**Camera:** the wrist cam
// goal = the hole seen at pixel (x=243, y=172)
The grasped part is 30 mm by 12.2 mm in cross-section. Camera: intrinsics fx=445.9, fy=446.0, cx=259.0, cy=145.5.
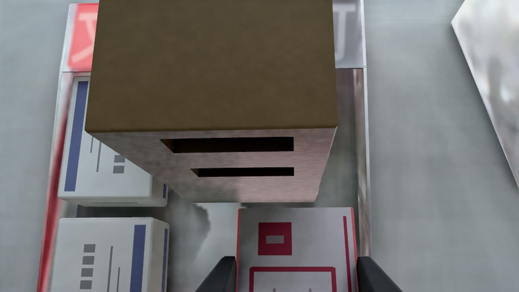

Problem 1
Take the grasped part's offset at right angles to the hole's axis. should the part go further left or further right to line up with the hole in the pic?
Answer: further left
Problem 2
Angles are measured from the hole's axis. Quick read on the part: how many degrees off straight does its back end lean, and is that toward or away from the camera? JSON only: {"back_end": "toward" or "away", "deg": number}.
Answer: {"back_end": "toward", "deg": 12}
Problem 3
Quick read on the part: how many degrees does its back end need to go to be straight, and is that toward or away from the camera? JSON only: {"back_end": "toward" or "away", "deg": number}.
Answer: {"back_end": "away", "deg": 12}
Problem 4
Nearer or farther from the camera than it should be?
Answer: nearer
